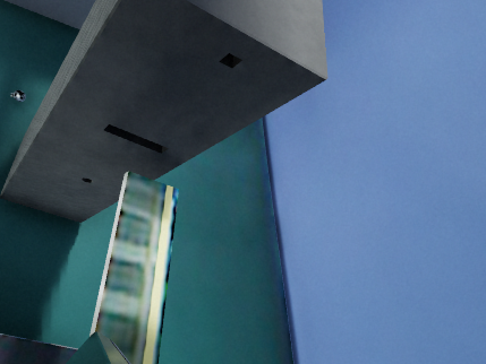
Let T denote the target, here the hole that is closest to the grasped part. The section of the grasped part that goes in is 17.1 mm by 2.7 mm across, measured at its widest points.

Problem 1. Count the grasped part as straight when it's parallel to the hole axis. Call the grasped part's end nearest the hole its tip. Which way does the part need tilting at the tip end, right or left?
Right
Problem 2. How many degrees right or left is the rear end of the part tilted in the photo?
2° right.
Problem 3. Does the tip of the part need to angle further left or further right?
Further right
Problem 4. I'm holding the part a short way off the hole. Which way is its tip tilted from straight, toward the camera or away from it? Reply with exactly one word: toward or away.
away
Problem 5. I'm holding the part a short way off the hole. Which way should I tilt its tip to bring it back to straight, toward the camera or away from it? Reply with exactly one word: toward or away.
toward
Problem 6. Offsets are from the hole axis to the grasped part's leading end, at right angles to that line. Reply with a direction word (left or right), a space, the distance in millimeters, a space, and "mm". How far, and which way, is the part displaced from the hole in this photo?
right 7.0 mm
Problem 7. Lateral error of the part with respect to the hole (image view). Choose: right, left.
Right
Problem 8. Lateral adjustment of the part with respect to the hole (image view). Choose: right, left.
Left
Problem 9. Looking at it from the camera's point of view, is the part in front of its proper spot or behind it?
behind
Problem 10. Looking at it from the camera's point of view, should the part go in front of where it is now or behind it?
front
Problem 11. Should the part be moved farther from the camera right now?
No
